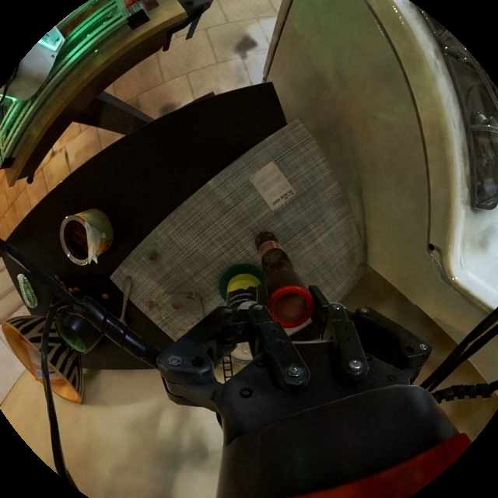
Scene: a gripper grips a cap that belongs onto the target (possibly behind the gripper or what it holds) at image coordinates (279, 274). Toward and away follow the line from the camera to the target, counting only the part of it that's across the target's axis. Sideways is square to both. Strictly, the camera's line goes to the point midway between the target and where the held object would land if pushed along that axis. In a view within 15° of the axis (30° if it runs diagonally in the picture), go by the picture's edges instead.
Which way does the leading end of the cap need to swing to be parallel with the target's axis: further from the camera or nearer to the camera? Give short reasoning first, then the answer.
Leading end at [283, 289]
30 mm back along its center line: [288, 305]
If it were straight, that would be at [290, 309]
The difference has a component of 3.9 px nearer to the camera
At about 0.97 px/mm, that's 3.9 / 0.97 = 4.0 mm
Its rear end leans asin(4.0 / 30) = 8° that way, so its leading end points further from the camera
Answer: Nearer
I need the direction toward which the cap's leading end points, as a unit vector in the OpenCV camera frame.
[0.04, -0.24, 0.97]
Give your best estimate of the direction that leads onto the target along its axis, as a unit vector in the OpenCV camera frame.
[-0.04, -0.35, 0.94]
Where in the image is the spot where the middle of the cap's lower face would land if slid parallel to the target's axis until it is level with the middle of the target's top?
[277, 273]
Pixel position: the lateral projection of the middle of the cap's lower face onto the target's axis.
[285, 290]
